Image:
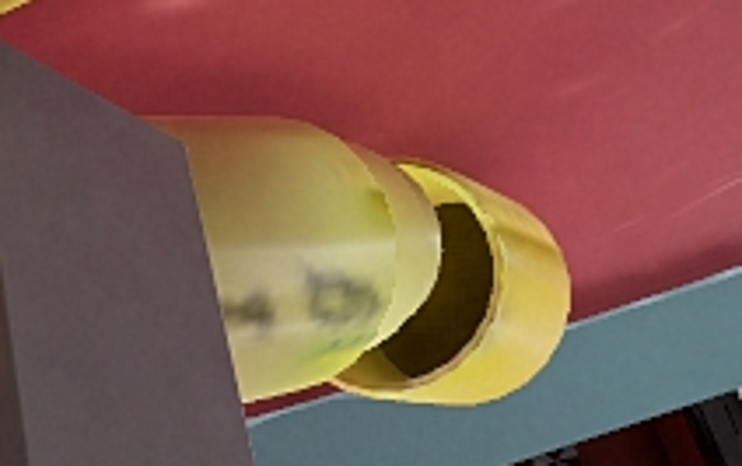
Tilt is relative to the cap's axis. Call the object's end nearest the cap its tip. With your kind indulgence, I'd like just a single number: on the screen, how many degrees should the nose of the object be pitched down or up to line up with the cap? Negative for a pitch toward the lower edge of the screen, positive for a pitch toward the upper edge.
-11°
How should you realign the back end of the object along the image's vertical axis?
Tilt it up
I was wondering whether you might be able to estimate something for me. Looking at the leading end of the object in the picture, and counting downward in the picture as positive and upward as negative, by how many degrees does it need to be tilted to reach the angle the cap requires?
+11°
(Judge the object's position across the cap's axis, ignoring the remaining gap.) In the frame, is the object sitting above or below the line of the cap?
Above
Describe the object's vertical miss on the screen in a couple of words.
Too far up
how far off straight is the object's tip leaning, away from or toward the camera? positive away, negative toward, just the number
-5°
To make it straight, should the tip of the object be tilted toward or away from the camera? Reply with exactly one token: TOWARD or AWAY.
AWAY
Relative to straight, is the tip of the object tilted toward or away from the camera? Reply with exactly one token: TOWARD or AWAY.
TOWARD
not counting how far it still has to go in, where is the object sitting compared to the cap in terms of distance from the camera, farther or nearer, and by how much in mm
farther, 0.8 mm
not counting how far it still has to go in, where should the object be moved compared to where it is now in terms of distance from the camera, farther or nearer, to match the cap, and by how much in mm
nearer, 0.8 mm
